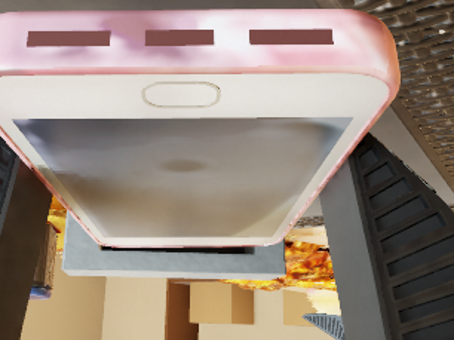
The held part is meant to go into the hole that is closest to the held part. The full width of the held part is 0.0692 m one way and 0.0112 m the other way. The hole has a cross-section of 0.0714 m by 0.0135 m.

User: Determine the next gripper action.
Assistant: Swing the held part's tail end 6° right and 3° down in the image, pivoting on its leading end. Move the held part 0.001 m left and 0.004 m up in the image. Then guide it straight in.
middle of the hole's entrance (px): [178, 237]
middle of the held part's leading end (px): [188, 233]
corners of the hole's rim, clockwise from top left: [99, 220], [255, 225], [256, 254], [97, 250]
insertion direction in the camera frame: [-0.10, 0.33, 0.94]
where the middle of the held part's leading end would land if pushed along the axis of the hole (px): [180, 246]
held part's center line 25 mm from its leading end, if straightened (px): [196, 222]
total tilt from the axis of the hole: 7°
